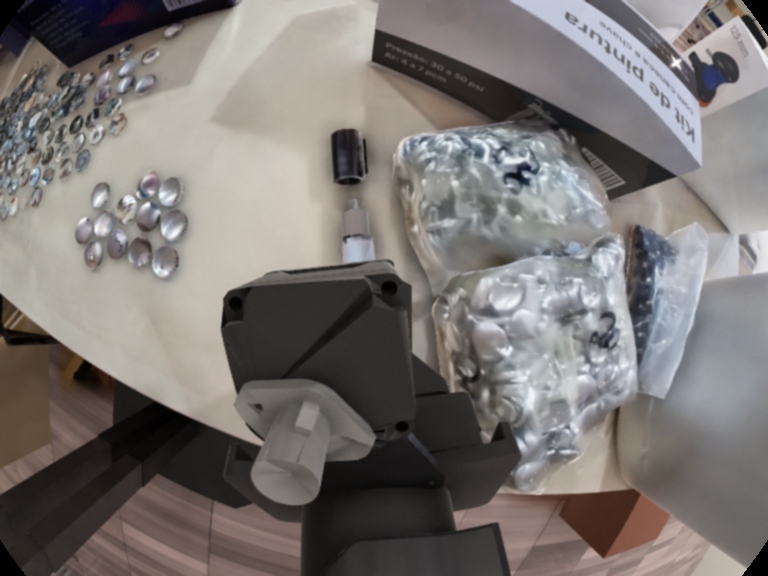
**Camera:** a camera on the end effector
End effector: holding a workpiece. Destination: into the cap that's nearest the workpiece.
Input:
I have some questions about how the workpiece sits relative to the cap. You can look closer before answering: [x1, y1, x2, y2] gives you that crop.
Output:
[310, 140, 410, 240]
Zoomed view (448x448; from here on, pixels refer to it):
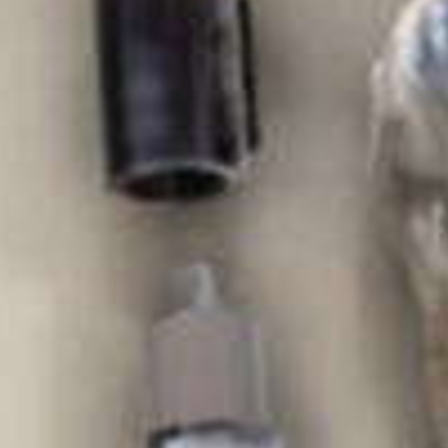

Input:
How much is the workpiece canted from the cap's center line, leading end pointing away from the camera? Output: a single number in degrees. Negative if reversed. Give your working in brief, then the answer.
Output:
If it were straight, the workpiece would be seen about 73° from end-on
It's seen about 73° from end-on
Its back end leans 73 - 73 = 0°
So: 0

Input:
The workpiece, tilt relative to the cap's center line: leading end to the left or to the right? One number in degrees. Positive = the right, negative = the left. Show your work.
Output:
Leading end at (193, 262)
20 mm back along its center line: (205, 407)
If it were straight, that would be at (202, 407)
The difference has a component of 2.9 px to the right
At about 7.62 px/mm, that's 2.9 / 7.62 = 0.4 mm
Its back end leans asin(0.4 / 20) = 1° that way, so its leading end points to the left
So: -1
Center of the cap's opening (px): (175, 184)
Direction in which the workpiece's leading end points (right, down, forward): [-0.10, -1.00, 0.01]
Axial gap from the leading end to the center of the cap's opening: 10.6 mm
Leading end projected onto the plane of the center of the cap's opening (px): (188, 188)
